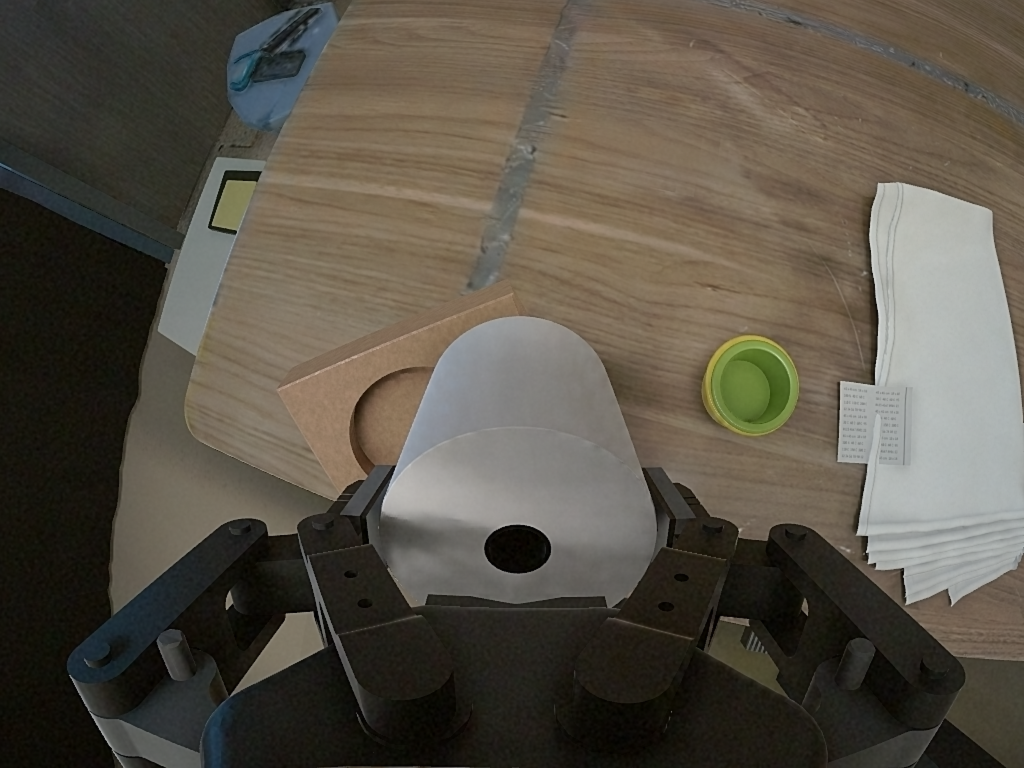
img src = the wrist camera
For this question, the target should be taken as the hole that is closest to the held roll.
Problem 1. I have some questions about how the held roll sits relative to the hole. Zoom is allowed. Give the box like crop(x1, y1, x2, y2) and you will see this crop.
crop(260, 100, 790, 630)
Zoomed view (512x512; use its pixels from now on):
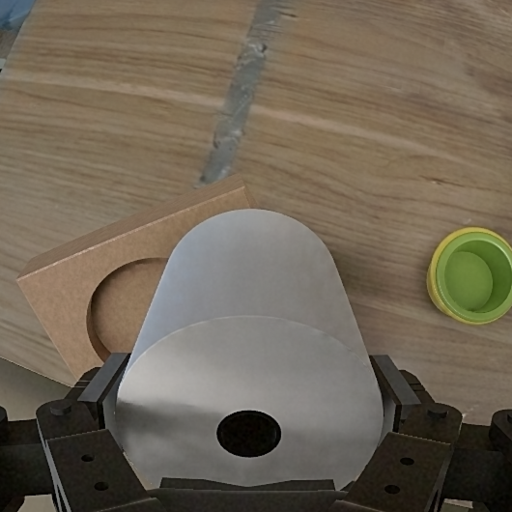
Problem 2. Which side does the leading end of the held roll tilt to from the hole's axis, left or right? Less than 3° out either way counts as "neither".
Right
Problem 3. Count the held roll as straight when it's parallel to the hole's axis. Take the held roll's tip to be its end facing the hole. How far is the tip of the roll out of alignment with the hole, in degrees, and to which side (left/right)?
7 degrees, right
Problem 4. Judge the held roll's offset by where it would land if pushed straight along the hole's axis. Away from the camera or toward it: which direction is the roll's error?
Toward the camera.
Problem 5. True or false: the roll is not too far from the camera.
True
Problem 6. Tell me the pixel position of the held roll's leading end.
(251, 293)
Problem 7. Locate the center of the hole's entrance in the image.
(160, 327)
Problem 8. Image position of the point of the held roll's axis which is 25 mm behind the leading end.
(250, 325)
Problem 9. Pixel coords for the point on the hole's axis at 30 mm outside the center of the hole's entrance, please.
(156, 363)
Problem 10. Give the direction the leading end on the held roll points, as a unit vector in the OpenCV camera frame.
[0.02, -0.41, 0.91]
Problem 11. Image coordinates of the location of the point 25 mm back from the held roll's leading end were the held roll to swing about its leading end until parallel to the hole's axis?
(258, 325)
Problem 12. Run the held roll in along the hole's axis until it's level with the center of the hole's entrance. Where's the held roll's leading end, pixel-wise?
(243, 265)
